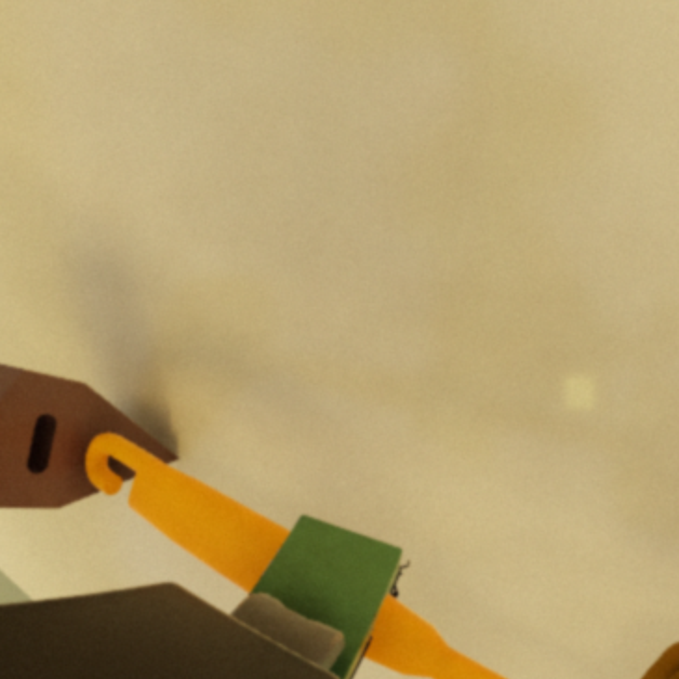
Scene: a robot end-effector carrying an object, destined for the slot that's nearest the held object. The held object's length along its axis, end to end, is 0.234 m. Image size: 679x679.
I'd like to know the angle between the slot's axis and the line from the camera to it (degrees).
37.0 degrees

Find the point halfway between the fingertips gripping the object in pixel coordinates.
(355, 569)

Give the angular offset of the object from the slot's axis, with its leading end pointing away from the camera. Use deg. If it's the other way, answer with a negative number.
1.1

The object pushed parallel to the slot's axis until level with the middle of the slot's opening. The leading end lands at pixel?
(85, 447)

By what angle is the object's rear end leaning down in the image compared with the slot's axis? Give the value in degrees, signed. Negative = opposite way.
8.3

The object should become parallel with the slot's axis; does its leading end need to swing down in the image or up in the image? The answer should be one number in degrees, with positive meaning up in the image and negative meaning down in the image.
-8.3

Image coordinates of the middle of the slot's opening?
(41, 443)

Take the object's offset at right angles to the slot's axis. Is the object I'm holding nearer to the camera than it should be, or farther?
It's farther than it should be.
